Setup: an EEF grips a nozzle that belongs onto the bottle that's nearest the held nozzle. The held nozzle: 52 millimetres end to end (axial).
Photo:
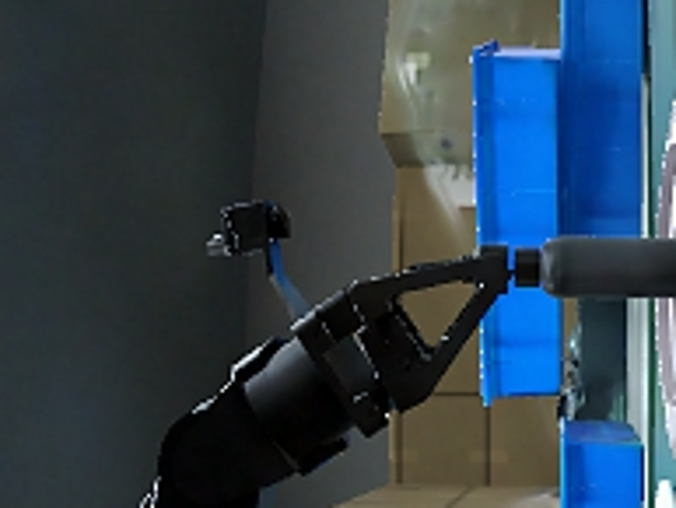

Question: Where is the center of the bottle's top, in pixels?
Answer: [514, 266]

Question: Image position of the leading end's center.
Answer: [508, 269]

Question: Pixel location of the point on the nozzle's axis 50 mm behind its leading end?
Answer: [412, 267]

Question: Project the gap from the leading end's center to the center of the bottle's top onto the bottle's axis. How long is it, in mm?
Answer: 3.4 mm

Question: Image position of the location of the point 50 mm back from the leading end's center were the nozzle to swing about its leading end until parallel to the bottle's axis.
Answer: [413, 270]

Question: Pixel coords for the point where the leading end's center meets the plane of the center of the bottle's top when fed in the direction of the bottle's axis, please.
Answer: [514, 269]

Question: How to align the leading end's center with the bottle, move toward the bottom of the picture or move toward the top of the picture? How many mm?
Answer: up, 1.5 mm

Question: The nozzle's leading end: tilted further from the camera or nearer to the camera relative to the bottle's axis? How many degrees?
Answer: further, 6°
